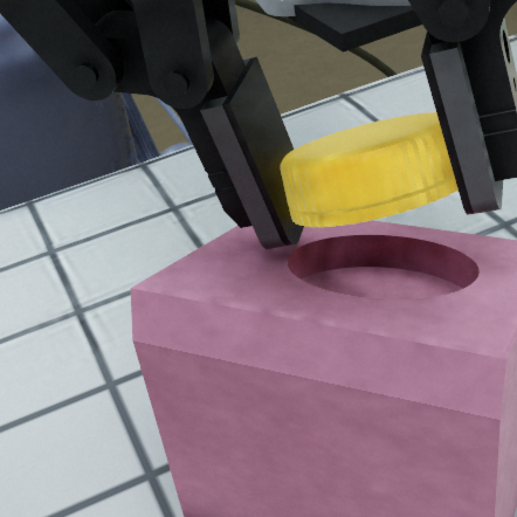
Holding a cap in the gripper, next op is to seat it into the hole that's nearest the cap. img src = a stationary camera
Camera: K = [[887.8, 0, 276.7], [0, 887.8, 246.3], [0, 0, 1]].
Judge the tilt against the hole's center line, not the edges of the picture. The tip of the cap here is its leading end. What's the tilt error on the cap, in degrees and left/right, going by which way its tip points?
16° right
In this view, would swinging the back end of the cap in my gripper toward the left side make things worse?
Yes
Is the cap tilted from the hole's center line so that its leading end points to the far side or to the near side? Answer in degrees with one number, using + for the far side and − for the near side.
-2
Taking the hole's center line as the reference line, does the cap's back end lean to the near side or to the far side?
far side
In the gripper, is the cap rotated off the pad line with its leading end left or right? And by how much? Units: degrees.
0°
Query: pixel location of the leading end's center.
[380, 196]
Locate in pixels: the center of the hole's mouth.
[382, 263]
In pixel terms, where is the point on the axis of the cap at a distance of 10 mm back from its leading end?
[369, 152]
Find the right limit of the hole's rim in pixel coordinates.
[478, 268]
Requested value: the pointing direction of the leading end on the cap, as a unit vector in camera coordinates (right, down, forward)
[0.26, 0.94, 0.23]
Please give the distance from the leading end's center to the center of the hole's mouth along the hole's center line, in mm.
15.5
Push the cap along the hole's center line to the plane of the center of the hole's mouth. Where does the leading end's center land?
[377, 264]
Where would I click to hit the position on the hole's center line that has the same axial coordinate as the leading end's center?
[385, 196]
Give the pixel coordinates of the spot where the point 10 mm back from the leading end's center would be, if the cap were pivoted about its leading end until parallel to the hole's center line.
[382, 151]
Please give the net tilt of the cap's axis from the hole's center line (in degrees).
17
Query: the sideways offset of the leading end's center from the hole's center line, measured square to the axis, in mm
1.2
